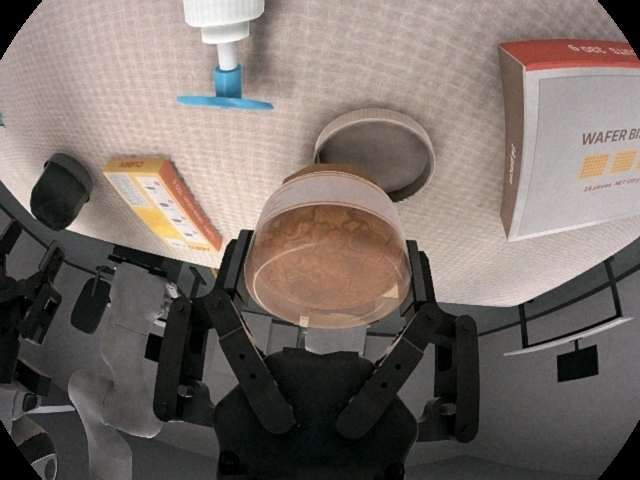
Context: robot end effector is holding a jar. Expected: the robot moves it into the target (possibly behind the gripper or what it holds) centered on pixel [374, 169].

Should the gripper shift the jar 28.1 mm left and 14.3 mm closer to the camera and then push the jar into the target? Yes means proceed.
No. That move goes the wrong way. Tilt the jar's back end 4° left and 15° farther from the camera, pivoting on its leading end. Shift the jar 28.1 mm right and 14.3 mm closer to the camera. Then guide it straight in.
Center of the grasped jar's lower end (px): (330, 214)
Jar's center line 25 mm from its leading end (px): (328, 241)
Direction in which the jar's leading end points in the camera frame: [0.06, -0.70, 0.71]
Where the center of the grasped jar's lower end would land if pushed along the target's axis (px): (333, 182)
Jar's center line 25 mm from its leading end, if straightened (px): (326, 248)
